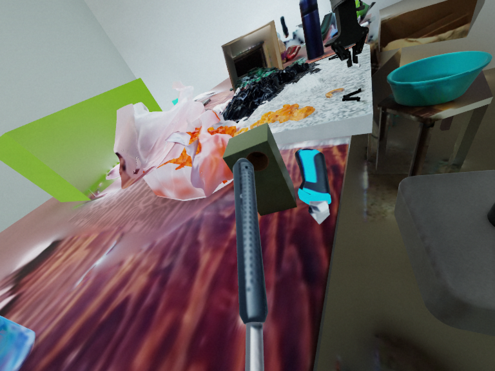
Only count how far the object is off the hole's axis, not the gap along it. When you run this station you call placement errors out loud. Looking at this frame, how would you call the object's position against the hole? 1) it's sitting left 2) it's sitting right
1
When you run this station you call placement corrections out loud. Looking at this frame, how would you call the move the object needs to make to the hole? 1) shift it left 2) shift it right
2
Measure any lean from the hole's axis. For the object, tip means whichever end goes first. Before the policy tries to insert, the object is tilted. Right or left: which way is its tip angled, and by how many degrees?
Left, 8 degrees
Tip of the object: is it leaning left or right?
Left.
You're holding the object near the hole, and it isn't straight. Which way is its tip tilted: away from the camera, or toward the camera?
toward
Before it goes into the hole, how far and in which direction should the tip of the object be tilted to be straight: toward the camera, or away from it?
5° away from the camera
